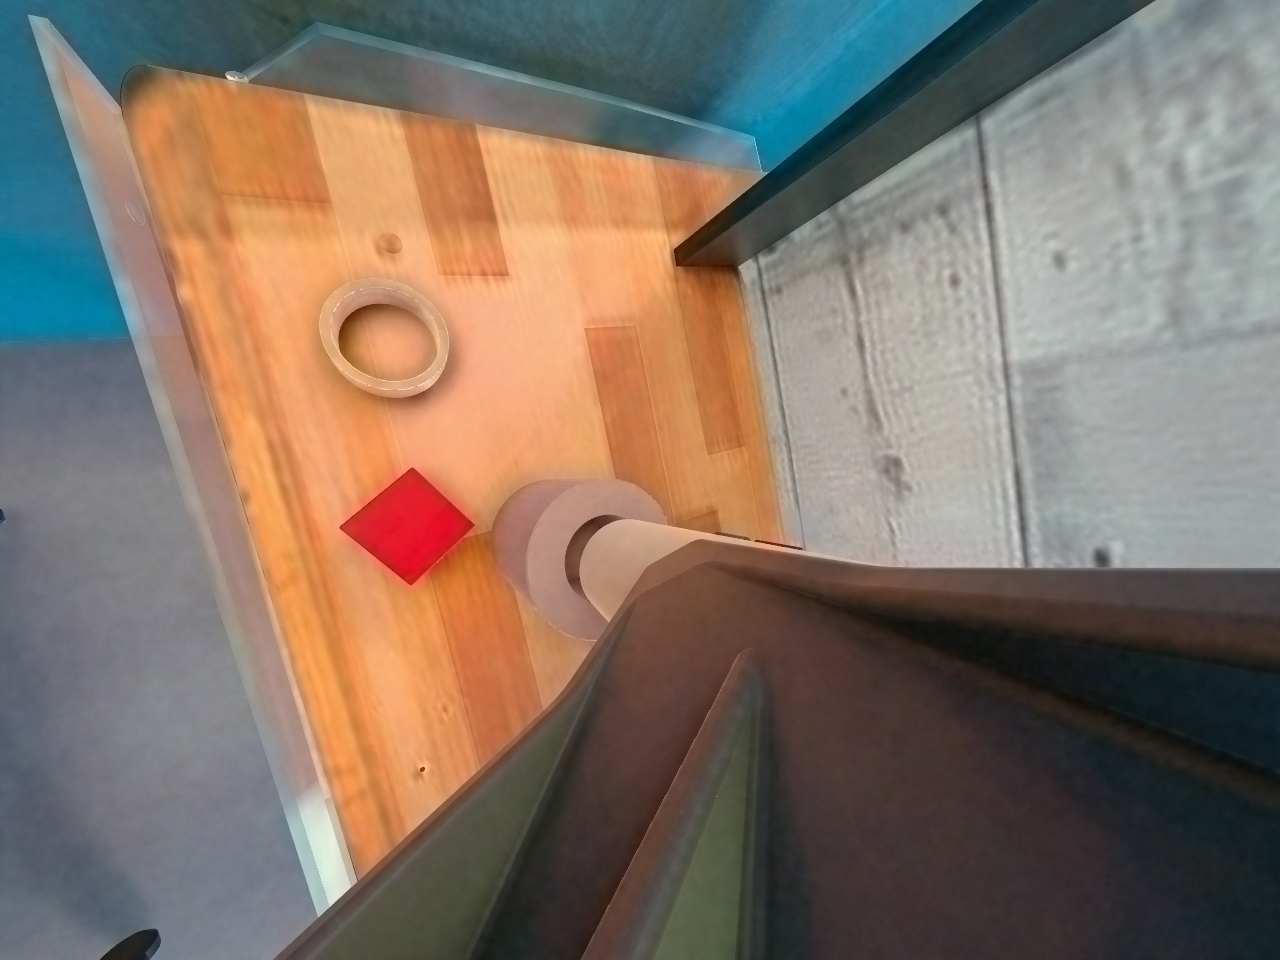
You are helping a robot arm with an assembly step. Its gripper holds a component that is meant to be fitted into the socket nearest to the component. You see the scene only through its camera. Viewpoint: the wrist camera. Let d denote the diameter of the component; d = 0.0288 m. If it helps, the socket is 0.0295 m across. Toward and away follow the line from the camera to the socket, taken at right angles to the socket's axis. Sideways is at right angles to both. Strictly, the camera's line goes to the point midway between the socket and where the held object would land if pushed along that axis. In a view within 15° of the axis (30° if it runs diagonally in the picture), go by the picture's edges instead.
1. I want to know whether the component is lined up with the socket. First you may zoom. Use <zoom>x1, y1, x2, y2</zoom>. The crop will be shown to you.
<zoom>510, 480, 670, 640</zoom>
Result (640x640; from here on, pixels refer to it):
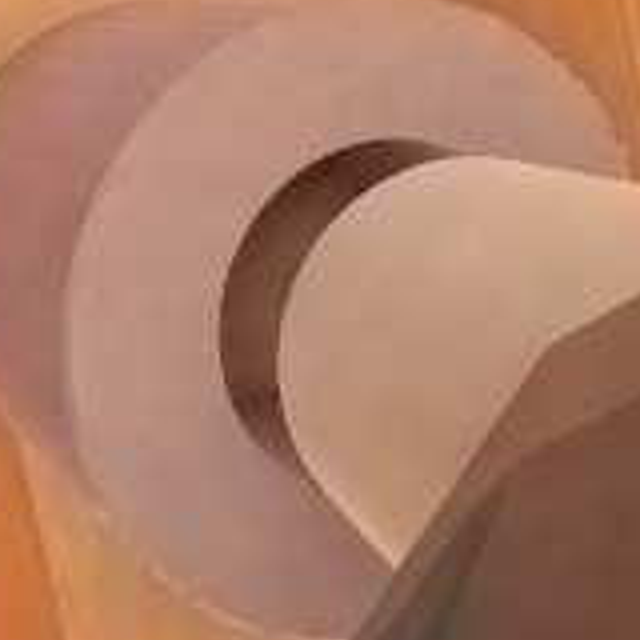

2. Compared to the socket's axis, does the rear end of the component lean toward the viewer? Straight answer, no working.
yes
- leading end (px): (465, 348)
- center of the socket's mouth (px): (389, 316)
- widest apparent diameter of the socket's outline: 364 px
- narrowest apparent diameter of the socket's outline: 318 px
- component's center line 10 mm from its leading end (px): (509, 372)
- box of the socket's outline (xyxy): [218, 138, 544, 496]
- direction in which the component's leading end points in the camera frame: [-0.34, 0.03, 0.94]
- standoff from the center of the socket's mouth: 14.4 mm
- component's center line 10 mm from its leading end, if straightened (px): (530, 374)
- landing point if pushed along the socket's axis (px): (385, 316)
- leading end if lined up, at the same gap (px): (469, 347)
